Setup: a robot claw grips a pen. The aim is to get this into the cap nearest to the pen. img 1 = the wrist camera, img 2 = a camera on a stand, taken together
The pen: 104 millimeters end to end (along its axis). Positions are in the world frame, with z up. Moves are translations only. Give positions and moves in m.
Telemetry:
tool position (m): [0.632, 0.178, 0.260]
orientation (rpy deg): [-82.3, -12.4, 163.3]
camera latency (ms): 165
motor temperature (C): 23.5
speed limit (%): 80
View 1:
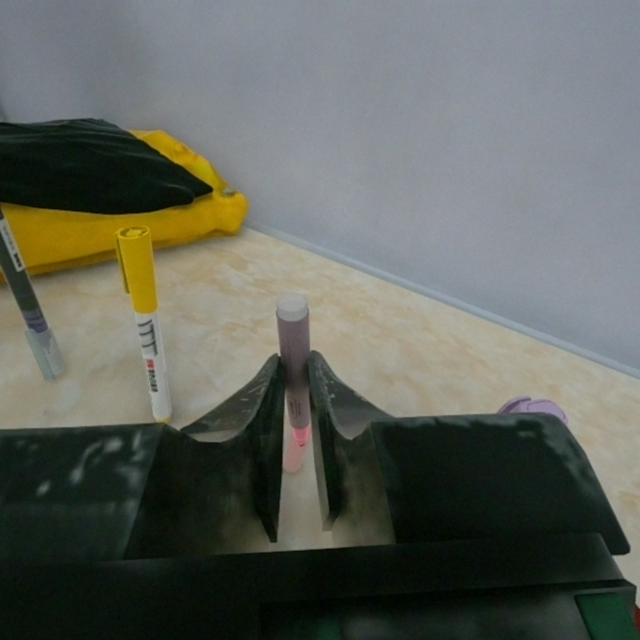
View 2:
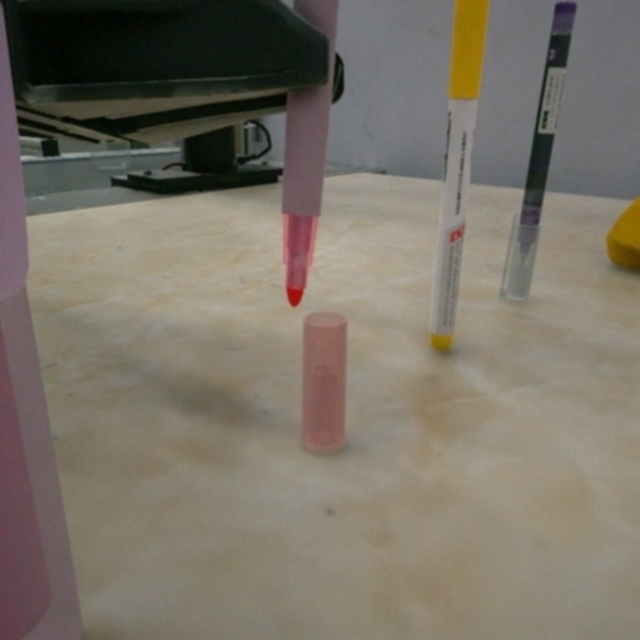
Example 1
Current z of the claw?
0.260

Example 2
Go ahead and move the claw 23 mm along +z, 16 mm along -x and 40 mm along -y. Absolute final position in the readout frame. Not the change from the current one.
[0.616, 0.138, 0.283]

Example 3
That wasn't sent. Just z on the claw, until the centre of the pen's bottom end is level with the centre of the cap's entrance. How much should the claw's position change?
[0.000, 0.000, -0.002]
